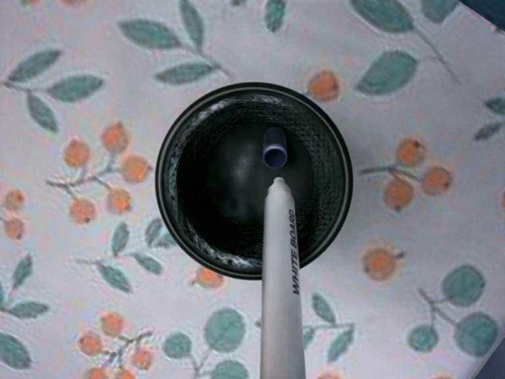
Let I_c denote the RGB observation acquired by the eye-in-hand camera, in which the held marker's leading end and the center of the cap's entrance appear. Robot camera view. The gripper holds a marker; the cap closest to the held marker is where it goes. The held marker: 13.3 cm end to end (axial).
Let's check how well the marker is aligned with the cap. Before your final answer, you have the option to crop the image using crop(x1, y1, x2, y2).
crop(220, 120, 320, 220)
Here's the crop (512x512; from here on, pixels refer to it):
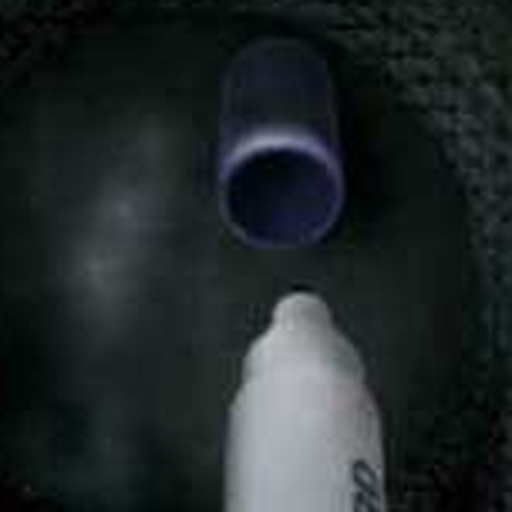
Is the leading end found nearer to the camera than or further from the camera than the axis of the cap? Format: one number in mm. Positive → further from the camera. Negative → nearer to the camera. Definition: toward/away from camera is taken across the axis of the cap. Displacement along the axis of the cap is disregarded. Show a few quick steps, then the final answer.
Leading end at (300, 288), cap at (280, 197)
Gap along the axis ≈ 23.0 mm
Pushed straight in, it lands at (296, 184)
Its miss has a component of 12.6 px nearer to the camera
Scale that way ≈ 6.81 px/mm
Offset = 12.6 / 6.81 = 1.9 mm
Answer: -1.9
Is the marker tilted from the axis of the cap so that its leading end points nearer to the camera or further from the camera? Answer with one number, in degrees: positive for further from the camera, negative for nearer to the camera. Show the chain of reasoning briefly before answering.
If it were straight, the marker would be seen about 35° from end-on
It's seen about 32° from end-on
Its back end leans 35 - 32 = 3° nearer to the camera, so its leading end points further from the camera
Answer: 3
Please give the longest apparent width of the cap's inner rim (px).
107
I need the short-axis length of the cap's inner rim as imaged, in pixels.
91
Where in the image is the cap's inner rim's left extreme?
(226, 200)
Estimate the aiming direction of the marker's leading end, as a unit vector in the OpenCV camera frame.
[0.05, -0.56, 0.82]
